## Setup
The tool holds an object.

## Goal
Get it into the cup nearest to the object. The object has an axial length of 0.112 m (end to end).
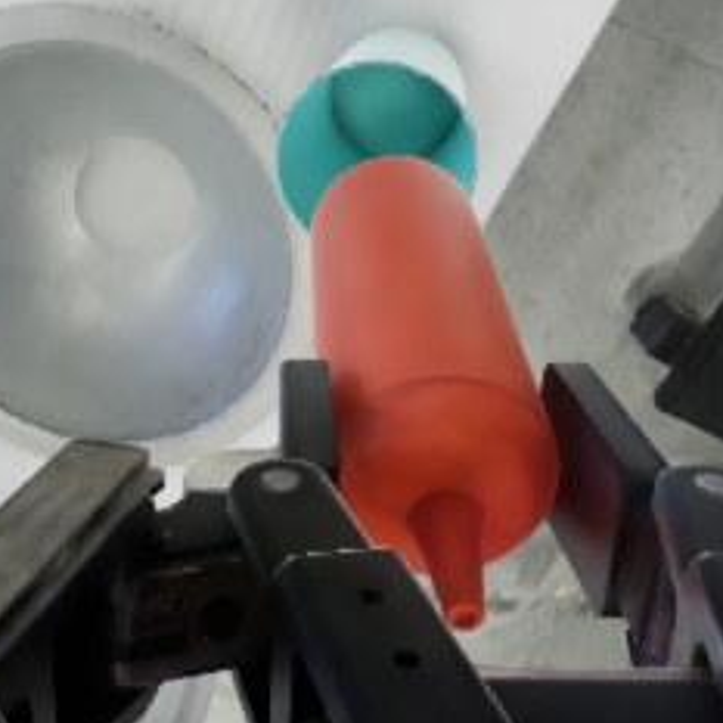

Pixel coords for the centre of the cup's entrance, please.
(373, 164)
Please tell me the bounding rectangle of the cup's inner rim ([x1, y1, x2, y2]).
[277, 65, 474, 256]
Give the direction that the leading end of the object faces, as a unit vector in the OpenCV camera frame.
[0.06, -0.55, 0.83]
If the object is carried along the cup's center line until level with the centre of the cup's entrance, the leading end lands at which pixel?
(404, 176)
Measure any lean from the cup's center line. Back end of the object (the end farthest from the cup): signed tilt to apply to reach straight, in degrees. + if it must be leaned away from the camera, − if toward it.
-3°
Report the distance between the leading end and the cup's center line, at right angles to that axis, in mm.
7.9
